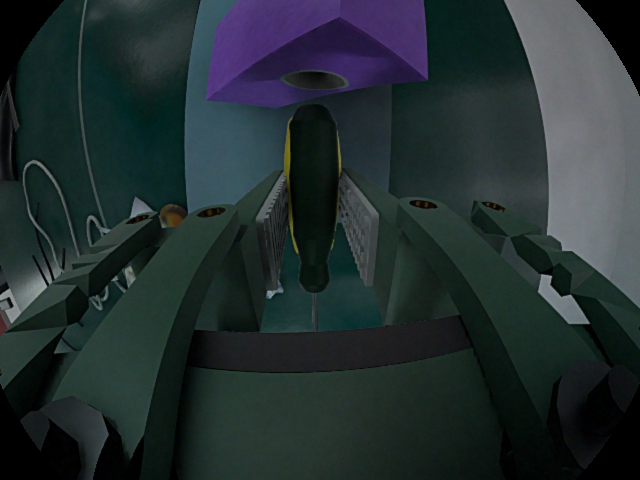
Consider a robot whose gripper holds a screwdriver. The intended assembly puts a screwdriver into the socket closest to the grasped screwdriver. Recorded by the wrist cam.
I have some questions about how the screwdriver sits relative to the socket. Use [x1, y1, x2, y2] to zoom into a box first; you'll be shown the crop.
[150, 10, 440, 300]
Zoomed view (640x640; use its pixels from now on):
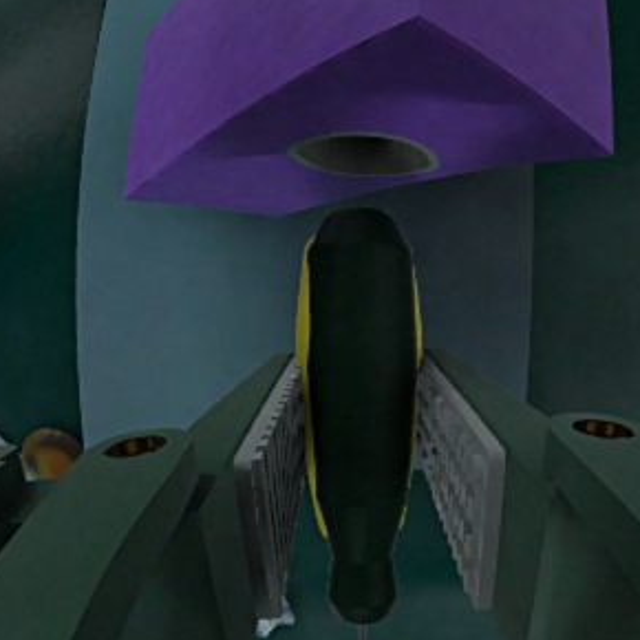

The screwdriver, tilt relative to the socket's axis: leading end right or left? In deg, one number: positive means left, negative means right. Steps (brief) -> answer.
Leading end at (358, 210)
50 mm back along its center line: (359, 436)
If it were straight, that would be at (346, 433)
The difference has a component of 13.6 px right
At about 4.55 px/mm, that's 13.6 / 4.55 = 3.0 mm
Its tail end leans asin(3.0 / 50) = 3° that way, so its leading end points left
Answer: +3

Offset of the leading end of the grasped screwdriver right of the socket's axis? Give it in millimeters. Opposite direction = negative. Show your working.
Leading end at (358, 210), socket at (364, 157)
Gap along the axis ≈ 12.5 mm
Pushed straight in, it lands at (362, 157)
Its miss has a component of 2.3 px left
Scale that way ≈ 4.63 px/mm
Offset = 2.3 / 4.63 = 0.5 mm
Answer: -0.5
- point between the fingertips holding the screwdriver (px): (360, 403)
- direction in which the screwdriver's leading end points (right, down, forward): [0.00, -0.97, -0.26]
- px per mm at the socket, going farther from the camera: 1.4
